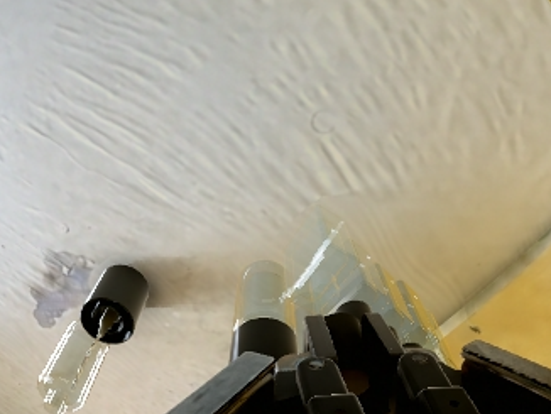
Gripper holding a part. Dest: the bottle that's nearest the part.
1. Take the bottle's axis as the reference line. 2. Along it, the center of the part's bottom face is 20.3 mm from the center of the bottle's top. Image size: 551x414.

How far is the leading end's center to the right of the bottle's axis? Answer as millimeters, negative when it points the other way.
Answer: 2.0
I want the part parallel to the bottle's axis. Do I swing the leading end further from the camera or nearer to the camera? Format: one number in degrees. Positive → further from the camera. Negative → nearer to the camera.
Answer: 12
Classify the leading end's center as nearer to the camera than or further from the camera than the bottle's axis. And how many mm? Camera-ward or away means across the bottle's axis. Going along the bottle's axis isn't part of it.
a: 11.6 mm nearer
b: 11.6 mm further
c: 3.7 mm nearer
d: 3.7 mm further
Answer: d
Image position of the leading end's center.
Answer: (337, 328)
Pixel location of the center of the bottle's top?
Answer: (325, 295)
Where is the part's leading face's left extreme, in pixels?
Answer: (314, 333)
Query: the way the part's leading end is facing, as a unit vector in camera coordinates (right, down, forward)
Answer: [0.01, -0.68, 0.73]
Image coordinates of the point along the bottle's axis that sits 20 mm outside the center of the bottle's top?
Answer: (330, 322)
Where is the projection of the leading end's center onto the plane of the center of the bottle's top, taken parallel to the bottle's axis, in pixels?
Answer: (331, 301)
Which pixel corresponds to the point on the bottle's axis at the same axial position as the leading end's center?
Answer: (330, 322)
